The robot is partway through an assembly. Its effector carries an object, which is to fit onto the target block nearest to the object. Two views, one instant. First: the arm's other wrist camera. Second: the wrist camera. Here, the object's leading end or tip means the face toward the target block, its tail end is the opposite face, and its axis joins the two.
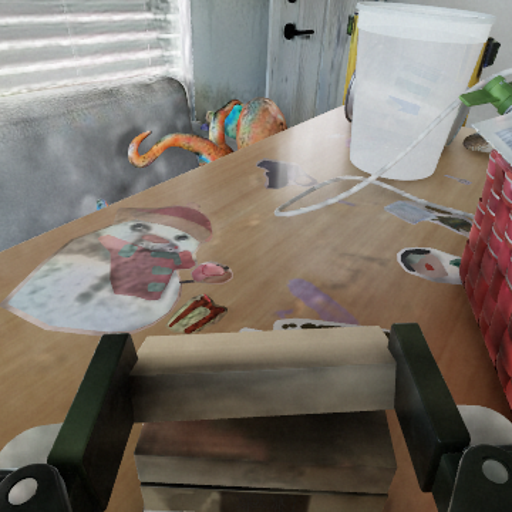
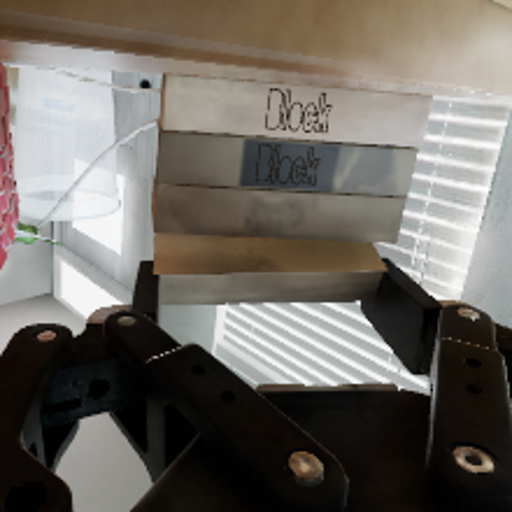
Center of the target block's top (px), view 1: (268, 422)
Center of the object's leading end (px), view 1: (266, 392)
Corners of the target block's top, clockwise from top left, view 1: (155, 382), (383, 395), (399, 469), (131, 455)
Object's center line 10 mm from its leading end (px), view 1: (264, 362)
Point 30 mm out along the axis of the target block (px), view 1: (274, 354)
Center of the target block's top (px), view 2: (268, 226)
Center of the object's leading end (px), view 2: (265, 247)
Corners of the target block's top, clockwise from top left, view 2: (150, 209), (361, 220), (399, 244), (152, 233)
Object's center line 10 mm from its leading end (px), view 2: (262, 268)
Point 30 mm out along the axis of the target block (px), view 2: (256, 310)
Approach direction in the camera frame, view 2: [0.08, -0.96, -0.27]
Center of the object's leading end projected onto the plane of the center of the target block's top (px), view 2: (268, 222)
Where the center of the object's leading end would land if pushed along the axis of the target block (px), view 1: (265, 410)
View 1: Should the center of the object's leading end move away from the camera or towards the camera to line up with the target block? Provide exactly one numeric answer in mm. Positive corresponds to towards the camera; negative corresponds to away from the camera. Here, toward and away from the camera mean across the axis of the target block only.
4
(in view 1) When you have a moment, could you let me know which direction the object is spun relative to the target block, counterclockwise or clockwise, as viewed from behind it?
Counterclockwise
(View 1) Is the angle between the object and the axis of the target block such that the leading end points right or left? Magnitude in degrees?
Right, 6.2°
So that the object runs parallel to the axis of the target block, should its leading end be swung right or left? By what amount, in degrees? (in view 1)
Left, 6.2°
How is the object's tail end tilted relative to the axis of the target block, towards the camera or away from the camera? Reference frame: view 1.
Away
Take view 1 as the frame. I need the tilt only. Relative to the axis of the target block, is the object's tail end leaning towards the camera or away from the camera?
Away
